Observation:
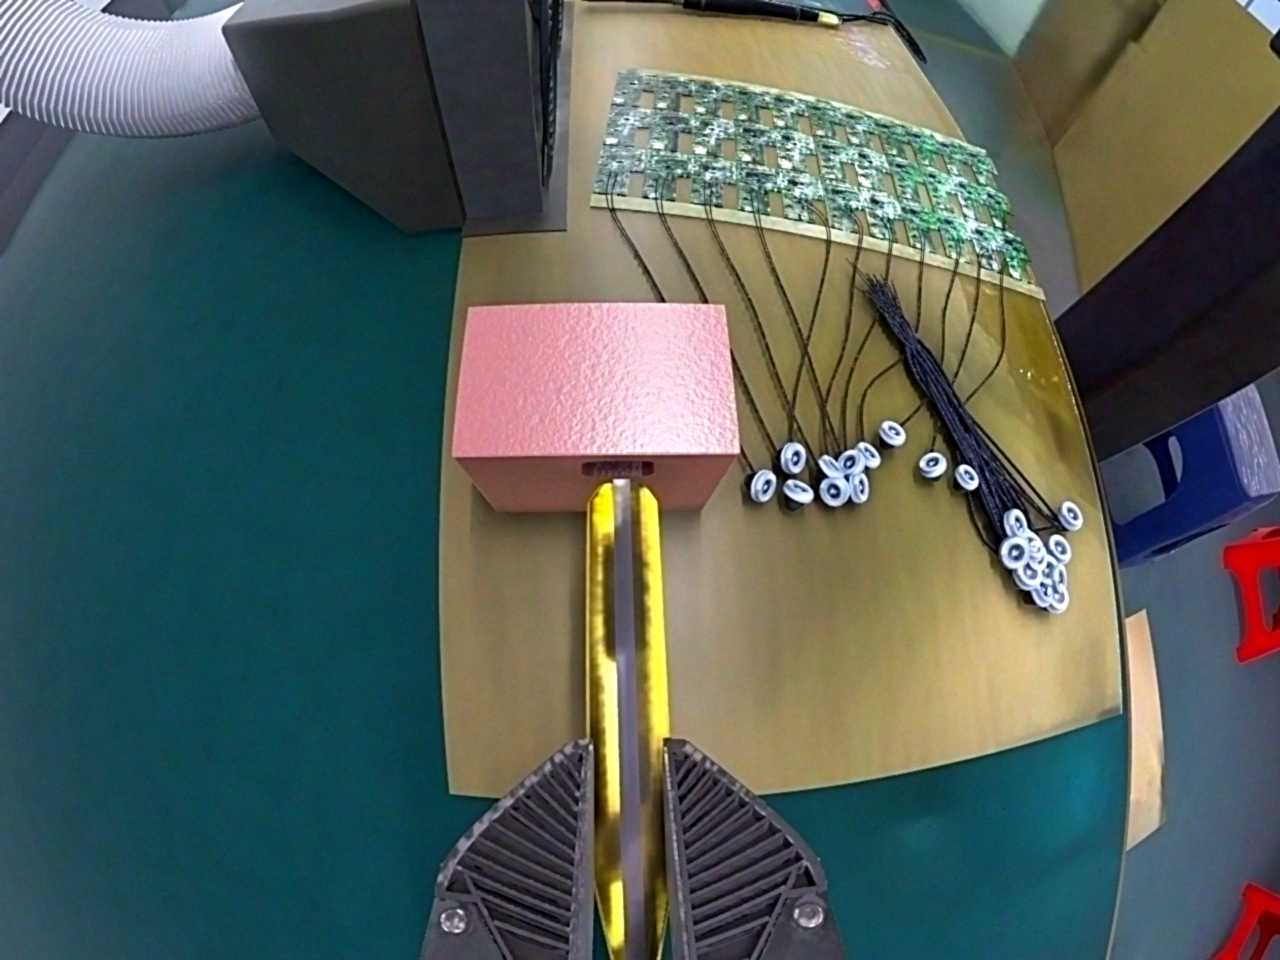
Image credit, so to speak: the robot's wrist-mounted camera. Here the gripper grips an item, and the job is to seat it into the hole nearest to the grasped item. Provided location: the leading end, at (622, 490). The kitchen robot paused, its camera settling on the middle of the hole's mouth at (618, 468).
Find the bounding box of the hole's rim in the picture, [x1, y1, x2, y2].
[580, 460, 656, 476]

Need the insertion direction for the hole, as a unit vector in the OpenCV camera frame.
[-0.03, -0.96, 0.29]

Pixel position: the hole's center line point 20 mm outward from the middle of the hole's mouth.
(619, 536)

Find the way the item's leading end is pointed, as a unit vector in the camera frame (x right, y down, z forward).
[-0.03, -0.85, 0.53]

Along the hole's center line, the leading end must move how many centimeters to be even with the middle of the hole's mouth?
0.80 cm

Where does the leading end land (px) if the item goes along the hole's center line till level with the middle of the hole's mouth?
(621, 463)

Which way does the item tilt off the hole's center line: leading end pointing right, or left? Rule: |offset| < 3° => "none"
none

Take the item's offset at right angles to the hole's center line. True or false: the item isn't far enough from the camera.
True

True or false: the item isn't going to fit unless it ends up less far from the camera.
False

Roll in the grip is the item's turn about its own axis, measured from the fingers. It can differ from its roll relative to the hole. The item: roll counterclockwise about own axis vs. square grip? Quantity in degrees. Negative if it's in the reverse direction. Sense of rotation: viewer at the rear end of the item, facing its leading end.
+1

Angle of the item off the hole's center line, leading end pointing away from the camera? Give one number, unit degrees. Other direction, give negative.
+15

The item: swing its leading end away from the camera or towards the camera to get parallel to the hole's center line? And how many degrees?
15° towards

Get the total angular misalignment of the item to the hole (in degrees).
15
